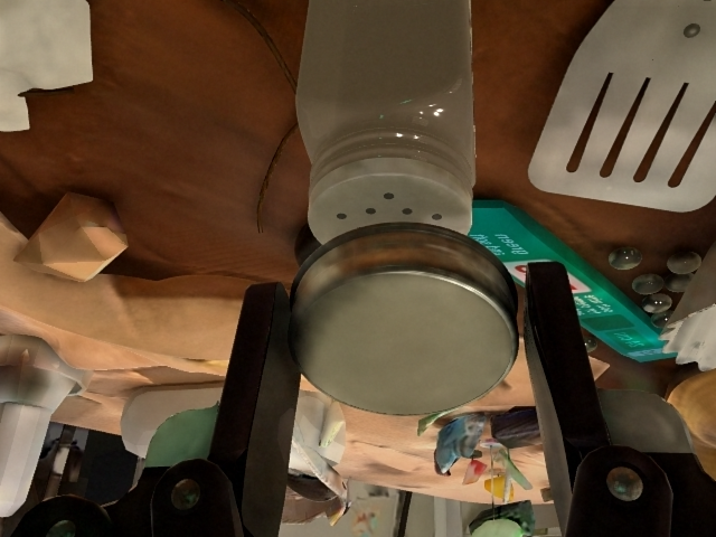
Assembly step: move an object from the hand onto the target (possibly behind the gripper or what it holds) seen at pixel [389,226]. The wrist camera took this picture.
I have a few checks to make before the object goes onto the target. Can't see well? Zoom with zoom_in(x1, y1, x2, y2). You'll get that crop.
zoom_in(180, 0, 600, 420)
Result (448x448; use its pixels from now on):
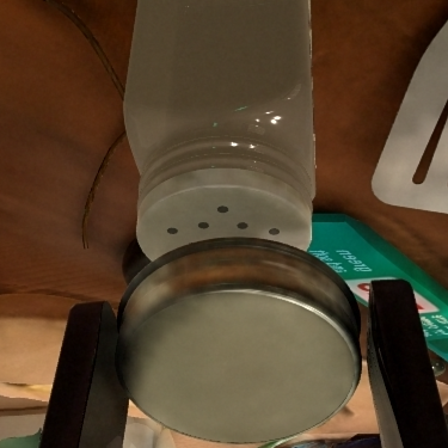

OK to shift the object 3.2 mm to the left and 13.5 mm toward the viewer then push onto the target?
No. That move goes the wrong way. Swing the object's rear end 17° away from the viewer, pivoting on its leading end. Shift the object 3.2 mm to the left and 13.5 mm away from the viewer. Then slide it straight on.
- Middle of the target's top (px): (223, 241)
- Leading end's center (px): (237, 329)
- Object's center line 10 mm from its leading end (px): (236, 370)
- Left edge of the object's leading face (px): (117, 325)
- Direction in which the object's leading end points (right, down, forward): [0.06, -0.68, 0.73]
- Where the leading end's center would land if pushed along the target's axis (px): (239, 206)
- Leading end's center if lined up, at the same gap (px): (220, 358)
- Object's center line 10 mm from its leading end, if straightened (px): (236, 379)
